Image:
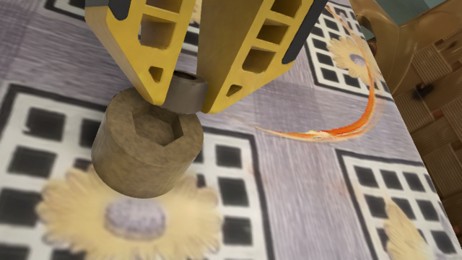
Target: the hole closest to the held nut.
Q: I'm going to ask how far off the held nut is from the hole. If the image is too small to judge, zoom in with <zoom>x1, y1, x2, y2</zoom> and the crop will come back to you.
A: <zoom>100, 50, 220, 170</zoom>
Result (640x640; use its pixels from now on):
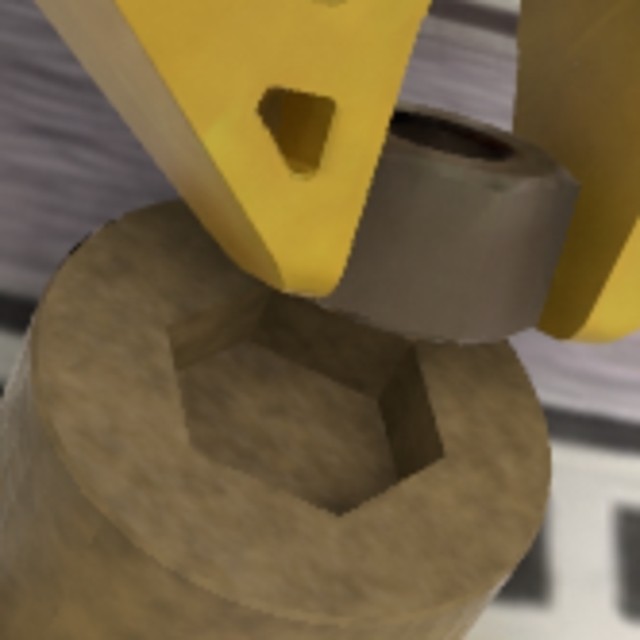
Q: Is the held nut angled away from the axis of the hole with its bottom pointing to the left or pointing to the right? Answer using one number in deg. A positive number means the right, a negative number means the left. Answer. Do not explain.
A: 14
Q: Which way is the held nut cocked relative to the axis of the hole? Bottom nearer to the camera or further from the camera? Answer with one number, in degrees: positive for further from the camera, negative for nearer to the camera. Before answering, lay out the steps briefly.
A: If it were straight, the held nut would be seen about 47° from end-on
It's seen about 73° from end-on
Its top leans 73 - 47 = 26° further from the camera, so its bottom points nearer to the camera
So: -26
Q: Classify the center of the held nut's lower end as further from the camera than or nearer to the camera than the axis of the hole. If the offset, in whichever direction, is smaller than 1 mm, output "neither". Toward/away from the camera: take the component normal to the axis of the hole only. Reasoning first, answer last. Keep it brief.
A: Bottom at [401, 298], hole at [308, 392]
Gap along the axis ≈ 5.1 mm
Pushed straight in, it lands at [377, 340]
Its miss has a component of 78.4 px further from the camera
Scale that way ≈ 9.45 px/mm
Offset = 78.4 / 9.45 = 8.3 mm
So: Further
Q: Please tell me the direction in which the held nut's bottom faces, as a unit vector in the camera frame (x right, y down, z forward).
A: [-0.29, 0.91, 0.31]
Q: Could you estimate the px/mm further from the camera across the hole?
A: 9.9
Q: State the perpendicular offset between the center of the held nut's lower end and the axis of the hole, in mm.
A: 8.7 mm
